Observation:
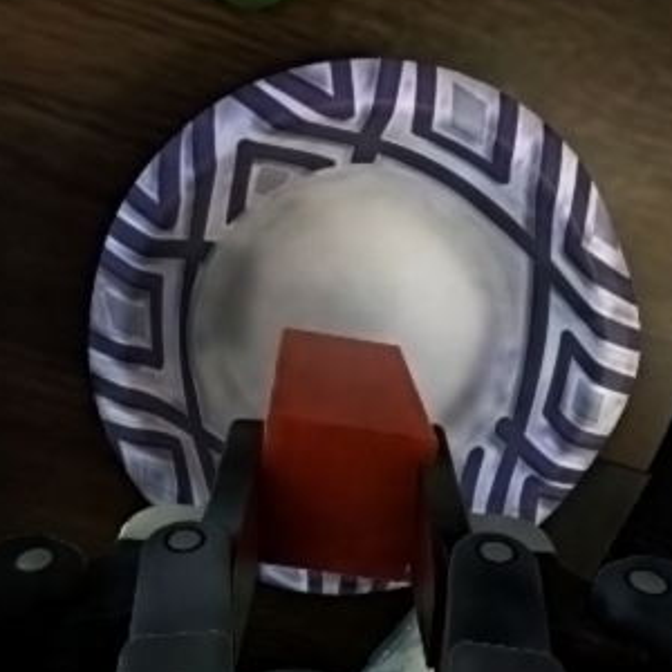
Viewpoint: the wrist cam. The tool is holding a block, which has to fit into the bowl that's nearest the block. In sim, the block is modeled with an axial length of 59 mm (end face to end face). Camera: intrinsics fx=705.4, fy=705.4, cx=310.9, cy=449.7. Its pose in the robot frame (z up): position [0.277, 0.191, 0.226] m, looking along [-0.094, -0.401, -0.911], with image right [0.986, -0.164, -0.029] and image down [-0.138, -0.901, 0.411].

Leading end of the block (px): (331, 391)
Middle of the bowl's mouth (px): (357, 368)
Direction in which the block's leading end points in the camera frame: [0.00, -0.41, 0.91]
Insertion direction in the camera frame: [0.03, -0.41, 0.91]
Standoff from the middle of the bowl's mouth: 19.9 mm
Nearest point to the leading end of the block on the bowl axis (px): (360, 392)

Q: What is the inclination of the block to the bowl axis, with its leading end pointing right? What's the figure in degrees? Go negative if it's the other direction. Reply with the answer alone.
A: -1

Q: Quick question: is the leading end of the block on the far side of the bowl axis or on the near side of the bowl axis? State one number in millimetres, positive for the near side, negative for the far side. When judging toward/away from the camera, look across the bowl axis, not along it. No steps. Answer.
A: 0.5

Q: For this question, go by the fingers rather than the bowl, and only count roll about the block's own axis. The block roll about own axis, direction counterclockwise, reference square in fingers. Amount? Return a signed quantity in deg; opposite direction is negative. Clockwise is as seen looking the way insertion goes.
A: -7

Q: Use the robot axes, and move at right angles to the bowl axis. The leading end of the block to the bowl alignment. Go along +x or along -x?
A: +x

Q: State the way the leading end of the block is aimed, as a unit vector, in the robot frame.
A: [-0.02, 0.00, -1.00]

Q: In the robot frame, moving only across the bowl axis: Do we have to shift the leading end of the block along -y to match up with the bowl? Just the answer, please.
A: Yes
